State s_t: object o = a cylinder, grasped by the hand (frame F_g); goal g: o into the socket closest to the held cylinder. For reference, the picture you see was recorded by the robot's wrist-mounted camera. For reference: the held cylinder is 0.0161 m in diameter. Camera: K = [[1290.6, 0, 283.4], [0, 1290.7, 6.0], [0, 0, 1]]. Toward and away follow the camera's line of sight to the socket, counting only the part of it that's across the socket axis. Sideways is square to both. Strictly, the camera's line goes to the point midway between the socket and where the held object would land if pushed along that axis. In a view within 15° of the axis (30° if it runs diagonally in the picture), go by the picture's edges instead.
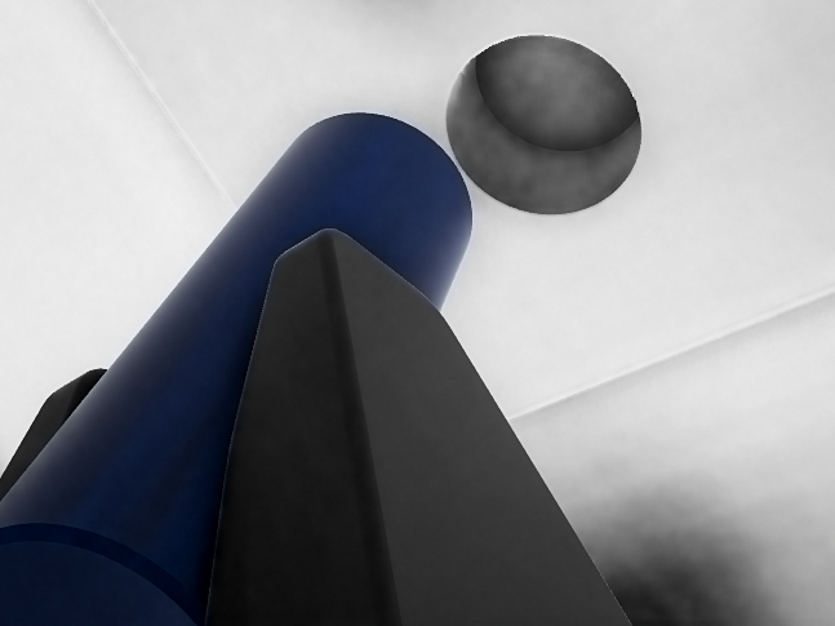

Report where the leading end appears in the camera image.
[373, 204]
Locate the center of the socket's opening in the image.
[541, 126]
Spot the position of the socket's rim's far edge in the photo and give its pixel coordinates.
[502, 203]
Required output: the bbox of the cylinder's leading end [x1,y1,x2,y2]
[277, 110, 473, 295]
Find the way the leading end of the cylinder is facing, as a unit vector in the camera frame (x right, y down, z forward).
[0.33, -0.30, 0.90]
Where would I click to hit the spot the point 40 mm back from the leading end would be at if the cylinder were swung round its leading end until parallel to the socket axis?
[172, 548]
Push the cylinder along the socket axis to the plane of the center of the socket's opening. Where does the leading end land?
[418, 126]
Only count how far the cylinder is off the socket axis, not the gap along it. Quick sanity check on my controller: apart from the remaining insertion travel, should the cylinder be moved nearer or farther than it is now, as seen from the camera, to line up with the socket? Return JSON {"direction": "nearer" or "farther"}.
{"direction": "nearer"}
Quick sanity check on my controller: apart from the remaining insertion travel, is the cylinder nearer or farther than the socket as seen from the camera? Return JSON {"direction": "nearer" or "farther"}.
{"direction": "farther"}
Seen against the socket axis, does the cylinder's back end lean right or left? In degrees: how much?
0 degrees
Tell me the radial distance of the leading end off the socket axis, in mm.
11.0 mm
